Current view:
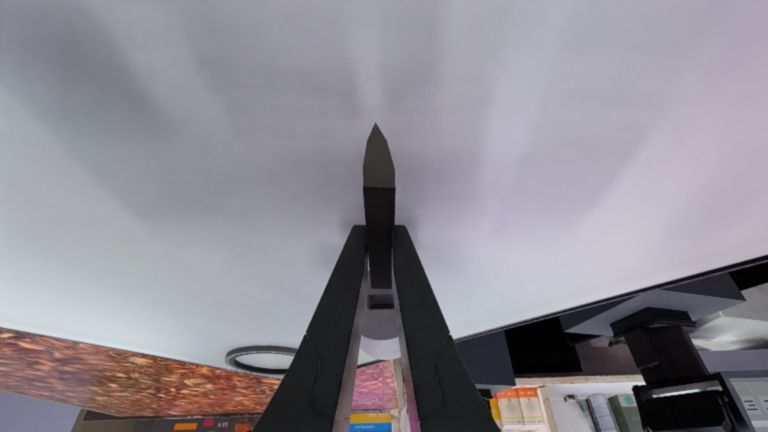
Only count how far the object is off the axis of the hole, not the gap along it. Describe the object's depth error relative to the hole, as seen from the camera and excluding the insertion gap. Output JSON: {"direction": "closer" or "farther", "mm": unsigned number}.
{"direction": "closer", "mm": 4.5}

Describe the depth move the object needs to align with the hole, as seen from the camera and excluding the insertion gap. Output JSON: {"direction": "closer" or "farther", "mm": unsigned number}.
{"direction": "farther", "mm": 4.5}

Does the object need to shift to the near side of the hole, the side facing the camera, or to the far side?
far

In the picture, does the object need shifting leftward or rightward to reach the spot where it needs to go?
It needs shifting leftward.

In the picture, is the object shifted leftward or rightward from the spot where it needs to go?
It's shifted rightward.

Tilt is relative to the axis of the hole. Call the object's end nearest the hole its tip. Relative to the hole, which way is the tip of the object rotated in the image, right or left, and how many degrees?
Left, 4 degrees

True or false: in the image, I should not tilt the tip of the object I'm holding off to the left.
True
